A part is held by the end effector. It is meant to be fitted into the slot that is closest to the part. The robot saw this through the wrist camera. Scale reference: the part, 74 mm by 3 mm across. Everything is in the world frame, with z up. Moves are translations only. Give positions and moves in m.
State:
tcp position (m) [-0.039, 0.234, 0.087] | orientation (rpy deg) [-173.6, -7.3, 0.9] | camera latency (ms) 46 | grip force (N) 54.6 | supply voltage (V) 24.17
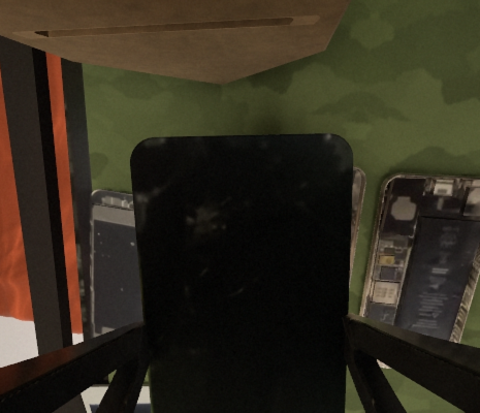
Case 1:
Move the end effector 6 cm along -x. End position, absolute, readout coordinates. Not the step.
[-0.099, 0.234, 0.087]
